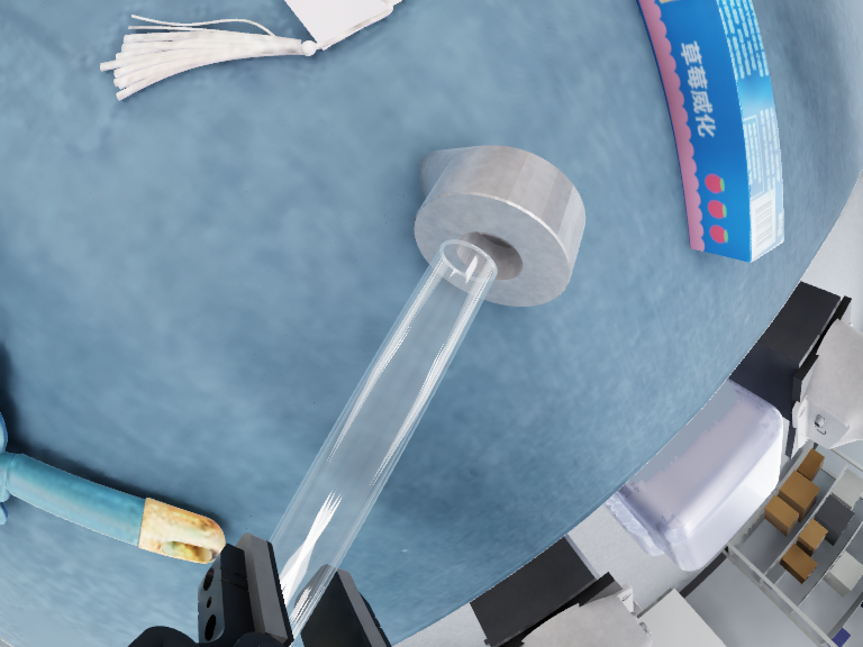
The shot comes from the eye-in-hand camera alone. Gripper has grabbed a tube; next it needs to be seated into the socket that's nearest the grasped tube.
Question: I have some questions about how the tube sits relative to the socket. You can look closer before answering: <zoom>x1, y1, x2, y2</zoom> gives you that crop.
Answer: <zoom>240, 160, 620, 540</zoom>
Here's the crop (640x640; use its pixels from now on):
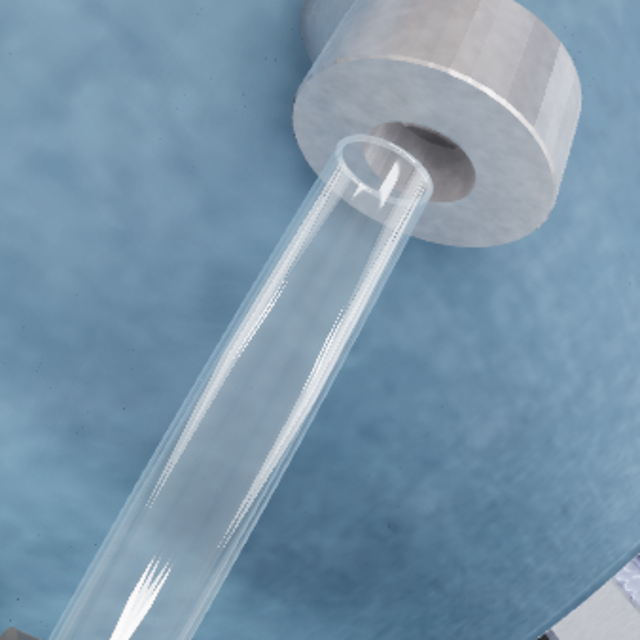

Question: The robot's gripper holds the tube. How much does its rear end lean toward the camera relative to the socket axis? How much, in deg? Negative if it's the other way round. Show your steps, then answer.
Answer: If it were straight, the tube would be seen about 55° from end-on
It's seen about 60° from end-on
Its rear end leans 60 - 55 = 5° away from the camera, so its leading end points toward the camera
Answer: -5

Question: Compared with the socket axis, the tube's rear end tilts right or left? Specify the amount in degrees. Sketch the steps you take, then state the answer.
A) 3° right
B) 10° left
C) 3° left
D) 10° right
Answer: Leading end at (384, 169)
50 mm back along its center line: (254, 401)
If it were straight, that would be at (270, 404)
The difference has a component of 17.4 px left
At about 6.13 px/mm, that's 17.4 / 6.13 = 2.8 mm
Its rear end leans asin(2.8 / 50) = 3° that way, so its leading end points right
Answer: C

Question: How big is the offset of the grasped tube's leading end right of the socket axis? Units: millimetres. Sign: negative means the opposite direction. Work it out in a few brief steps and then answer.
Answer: Leading end at (384, 169), socket at (418, 164)
Gap along the axis ≈ 5.0 mm
Pushed straight in, it lands at (394, 150)
Its miss has a component of 27.9 px left
Scale that way ≈ 5.17 px/mm
Offset = 27.9 / 5.17 = 5.4 mm
Answer: -5.4
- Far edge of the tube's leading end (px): (375, 192)
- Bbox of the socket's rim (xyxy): [363, 121, 475, 202]
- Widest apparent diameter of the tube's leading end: 107 px
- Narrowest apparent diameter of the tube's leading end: 52 px
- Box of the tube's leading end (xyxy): [337, 133, 434, 202]
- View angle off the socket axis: 54°
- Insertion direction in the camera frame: [0.40, -0.82, 0.41]
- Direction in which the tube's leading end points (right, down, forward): [0.46, -0.82, 0.33]
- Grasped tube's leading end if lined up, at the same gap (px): (409, 183)
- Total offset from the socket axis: 5.5 mm
